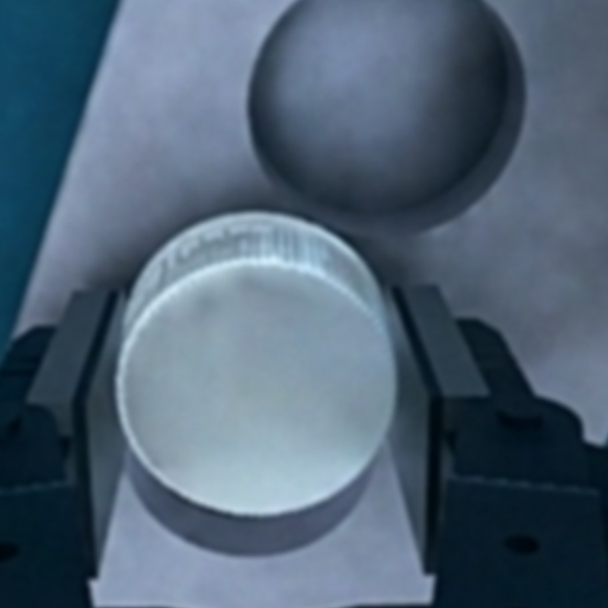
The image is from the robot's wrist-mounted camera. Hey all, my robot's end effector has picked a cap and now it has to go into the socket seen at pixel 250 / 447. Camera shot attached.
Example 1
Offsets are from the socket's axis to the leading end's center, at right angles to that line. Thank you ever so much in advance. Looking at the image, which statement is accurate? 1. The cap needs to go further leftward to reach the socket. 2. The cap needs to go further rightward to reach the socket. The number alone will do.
1
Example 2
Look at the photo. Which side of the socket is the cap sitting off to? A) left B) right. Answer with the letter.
B
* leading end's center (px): [256, 338]
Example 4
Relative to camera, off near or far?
Near
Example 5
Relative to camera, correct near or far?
Far
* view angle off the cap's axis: 23°
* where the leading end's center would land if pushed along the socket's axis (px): [255, 325]
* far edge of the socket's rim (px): [254, 557]
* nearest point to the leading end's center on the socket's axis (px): [250, 463]
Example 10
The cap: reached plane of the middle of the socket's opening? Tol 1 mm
no
